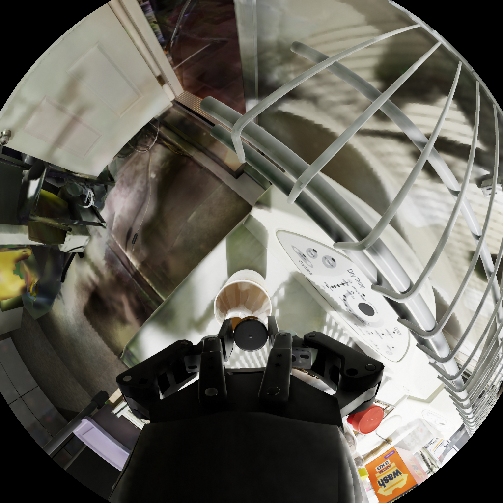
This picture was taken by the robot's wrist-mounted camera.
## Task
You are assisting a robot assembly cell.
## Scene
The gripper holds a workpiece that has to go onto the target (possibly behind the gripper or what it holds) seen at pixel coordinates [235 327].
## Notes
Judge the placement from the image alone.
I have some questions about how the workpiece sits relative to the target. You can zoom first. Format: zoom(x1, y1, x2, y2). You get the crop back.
zoom(200, 250, 310, 360)
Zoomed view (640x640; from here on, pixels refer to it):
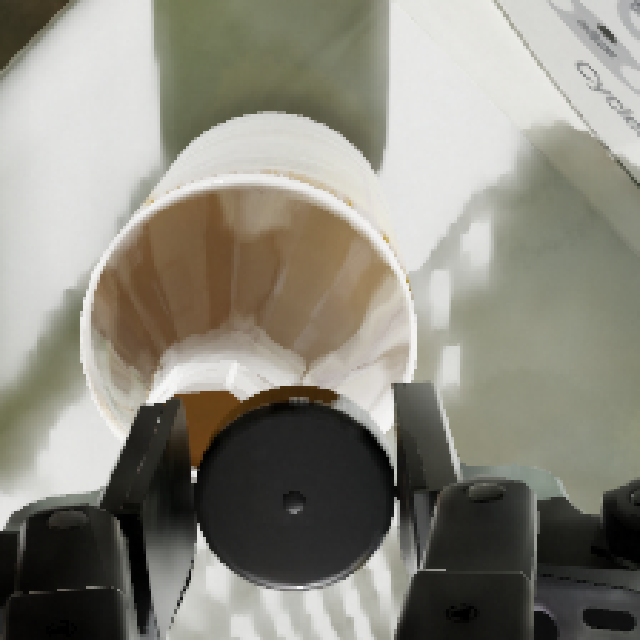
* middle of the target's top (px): (208, 451)
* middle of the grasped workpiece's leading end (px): (297, 478)
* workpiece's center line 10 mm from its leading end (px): (293, 496)
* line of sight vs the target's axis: 25°
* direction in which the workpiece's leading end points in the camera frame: [0.05, 0.14, 0.99]
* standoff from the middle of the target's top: 3.0 mm
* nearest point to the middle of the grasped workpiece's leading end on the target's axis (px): (206, 458)
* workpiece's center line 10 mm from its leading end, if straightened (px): (294, 506)
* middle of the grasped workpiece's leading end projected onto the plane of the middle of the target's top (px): (297, 470)
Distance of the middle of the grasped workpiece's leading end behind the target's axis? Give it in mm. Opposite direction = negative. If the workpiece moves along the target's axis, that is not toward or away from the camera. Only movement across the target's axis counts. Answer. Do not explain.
0.5
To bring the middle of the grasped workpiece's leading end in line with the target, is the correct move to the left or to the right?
left
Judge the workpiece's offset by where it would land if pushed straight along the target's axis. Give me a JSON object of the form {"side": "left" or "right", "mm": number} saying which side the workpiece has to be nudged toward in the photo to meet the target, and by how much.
{"side": "left", "mm": 14.1}
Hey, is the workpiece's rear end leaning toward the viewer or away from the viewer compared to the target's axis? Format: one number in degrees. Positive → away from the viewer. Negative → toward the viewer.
-9
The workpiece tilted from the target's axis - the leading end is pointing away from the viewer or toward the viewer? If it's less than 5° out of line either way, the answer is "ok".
away
